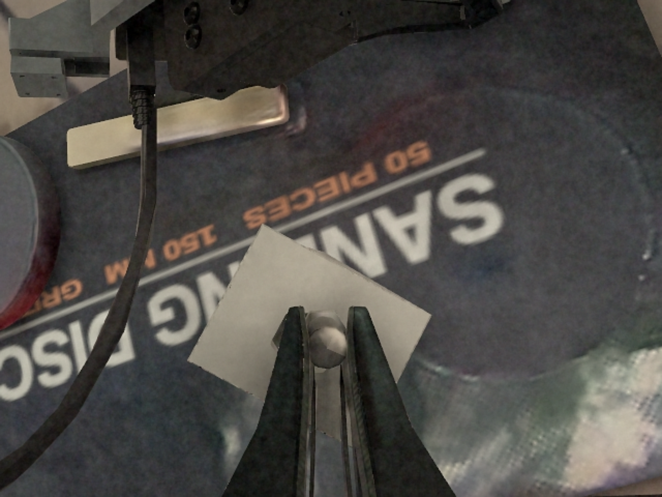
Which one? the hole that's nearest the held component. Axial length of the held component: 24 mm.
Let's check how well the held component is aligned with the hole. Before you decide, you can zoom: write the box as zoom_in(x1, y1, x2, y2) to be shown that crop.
zoom_in(220, 200, 410, 390)
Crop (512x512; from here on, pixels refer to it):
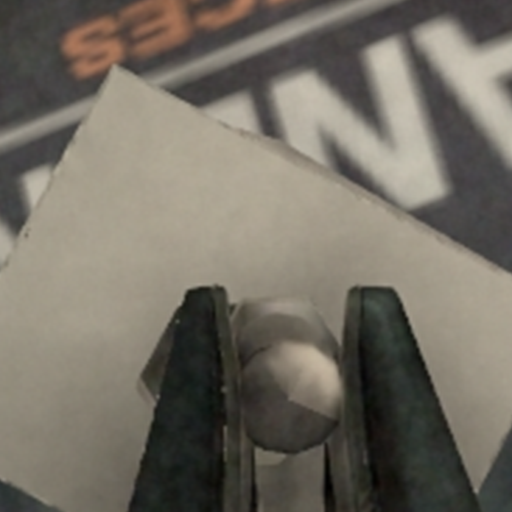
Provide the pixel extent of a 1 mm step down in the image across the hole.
10.7
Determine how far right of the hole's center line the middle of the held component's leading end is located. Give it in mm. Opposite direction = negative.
+4
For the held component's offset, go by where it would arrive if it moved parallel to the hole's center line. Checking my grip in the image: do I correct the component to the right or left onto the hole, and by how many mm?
Left, 4 mm
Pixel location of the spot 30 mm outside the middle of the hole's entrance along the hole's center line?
[238, 417]
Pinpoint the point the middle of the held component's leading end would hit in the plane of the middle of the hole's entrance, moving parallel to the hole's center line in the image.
[271, 346]
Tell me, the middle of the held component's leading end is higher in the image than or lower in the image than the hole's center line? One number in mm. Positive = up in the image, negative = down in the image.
+4
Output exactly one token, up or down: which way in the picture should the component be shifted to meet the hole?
down
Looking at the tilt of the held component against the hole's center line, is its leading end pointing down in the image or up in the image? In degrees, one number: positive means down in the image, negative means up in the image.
-5
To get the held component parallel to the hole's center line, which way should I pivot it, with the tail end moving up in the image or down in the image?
up
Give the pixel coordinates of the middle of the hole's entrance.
[229, 384]
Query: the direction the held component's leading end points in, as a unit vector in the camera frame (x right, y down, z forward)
[-0.07, -0.03, 1.00]
